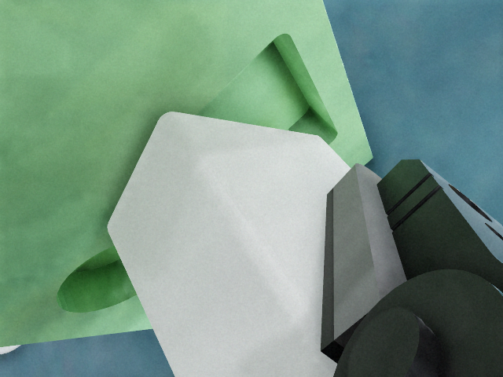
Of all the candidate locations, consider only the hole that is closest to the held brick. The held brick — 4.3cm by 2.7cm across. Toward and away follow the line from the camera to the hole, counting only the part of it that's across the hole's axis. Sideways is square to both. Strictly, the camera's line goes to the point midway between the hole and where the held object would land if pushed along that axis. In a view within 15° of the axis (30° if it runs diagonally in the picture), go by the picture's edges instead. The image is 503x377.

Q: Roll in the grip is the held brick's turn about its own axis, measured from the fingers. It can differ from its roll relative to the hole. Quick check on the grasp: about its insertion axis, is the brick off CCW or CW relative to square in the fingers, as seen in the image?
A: CCW

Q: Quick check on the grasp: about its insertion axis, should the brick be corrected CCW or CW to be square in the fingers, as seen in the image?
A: CW

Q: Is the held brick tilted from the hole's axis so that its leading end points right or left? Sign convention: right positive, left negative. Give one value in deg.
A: 1

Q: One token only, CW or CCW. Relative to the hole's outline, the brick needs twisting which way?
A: CW

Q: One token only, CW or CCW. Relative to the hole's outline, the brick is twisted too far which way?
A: CCW

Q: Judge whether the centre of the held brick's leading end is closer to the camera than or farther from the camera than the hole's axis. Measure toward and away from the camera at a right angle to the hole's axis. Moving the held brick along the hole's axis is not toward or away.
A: closer
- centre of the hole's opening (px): [269, 140]
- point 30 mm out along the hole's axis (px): [363, 246]
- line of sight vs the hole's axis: 59°
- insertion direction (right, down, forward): [-0.55, -0.70, 0.46]
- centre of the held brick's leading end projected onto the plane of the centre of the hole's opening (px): [217, 165]
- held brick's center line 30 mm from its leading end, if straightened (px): [315, 296]
